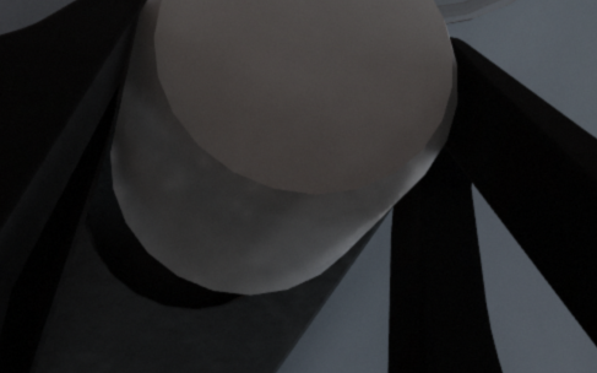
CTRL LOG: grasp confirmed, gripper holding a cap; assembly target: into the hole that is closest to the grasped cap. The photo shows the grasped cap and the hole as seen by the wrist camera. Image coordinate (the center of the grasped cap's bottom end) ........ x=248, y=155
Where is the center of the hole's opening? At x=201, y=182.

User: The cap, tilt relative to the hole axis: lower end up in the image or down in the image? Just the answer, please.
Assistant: Down
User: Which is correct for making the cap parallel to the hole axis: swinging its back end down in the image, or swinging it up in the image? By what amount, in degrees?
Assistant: 13° down
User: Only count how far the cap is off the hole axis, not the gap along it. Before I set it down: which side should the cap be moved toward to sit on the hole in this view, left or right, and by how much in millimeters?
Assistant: Left, 4.2 millimeters
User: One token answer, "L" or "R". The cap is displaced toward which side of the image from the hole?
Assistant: R
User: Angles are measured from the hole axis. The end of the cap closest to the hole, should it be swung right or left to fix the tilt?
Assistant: It should be swung right.
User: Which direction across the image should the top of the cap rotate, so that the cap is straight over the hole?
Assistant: Left
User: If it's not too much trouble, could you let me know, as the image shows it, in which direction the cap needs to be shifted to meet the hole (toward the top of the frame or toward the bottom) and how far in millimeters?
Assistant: Toward the top of the frame, 1.8 mm
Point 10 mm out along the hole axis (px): x=205, y=173
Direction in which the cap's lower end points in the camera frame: [-0.19, 0.46, 0.87]
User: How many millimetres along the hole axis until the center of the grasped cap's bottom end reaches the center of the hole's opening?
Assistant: Can't tell exactly from nearly end-on: probably 35 to 52 mm. A side view would help.
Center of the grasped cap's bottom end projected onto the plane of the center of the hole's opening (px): x=225, y=192
